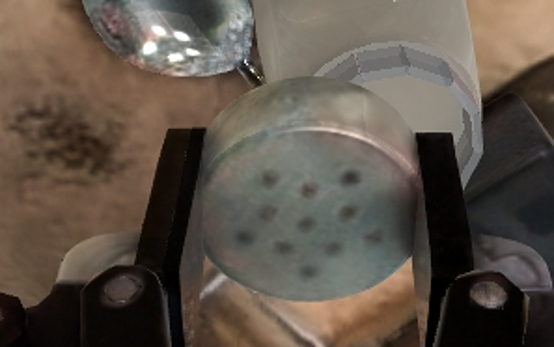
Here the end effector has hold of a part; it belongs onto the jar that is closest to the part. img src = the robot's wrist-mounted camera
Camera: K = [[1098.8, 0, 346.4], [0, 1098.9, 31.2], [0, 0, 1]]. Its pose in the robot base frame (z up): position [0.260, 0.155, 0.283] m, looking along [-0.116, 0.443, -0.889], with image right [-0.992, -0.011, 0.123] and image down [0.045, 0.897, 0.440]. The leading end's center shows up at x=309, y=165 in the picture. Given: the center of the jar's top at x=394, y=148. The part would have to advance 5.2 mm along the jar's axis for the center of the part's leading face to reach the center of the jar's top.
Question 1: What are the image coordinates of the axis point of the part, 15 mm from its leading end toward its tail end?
x=308, y=217

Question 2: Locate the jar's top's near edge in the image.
x=377, y=69

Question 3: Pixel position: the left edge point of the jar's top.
x=304, y=169

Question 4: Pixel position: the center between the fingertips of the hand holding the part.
x=310, y=170

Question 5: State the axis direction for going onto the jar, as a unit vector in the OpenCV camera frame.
[-0.12, -0.44, 0.89]

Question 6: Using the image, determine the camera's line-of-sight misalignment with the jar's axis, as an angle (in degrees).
33.7°

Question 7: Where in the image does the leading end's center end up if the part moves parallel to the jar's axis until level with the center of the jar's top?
x=306, y=150

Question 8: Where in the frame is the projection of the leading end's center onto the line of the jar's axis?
x=398, y=163

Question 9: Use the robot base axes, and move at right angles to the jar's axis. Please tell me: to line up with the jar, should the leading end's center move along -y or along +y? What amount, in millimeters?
+y, 0.7 mm

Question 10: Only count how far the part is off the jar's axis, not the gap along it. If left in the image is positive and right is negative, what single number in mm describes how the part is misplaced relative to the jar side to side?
+16.3 mm

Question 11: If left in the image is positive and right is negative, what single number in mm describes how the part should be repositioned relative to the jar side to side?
-16.3 mm

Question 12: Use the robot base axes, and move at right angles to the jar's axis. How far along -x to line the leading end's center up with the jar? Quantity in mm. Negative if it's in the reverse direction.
16.8

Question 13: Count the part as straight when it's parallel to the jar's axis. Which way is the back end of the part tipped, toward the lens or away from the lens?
Away from the lens

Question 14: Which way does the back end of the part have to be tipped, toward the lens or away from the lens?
Toward the lens

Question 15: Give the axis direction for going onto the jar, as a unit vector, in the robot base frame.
[0.00, 0.00, -1.00]

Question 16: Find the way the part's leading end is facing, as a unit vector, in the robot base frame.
[-0.10, -0.06, -0.99]

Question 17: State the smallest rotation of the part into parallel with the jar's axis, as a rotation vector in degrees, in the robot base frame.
[4, -6, 0]

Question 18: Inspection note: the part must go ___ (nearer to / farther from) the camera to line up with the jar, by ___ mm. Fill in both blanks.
Farther from, 4.1 mm

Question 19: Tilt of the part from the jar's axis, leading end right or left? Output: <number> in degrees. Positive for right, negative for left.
6.3

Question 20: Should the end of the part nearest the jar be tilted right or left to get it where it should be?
left
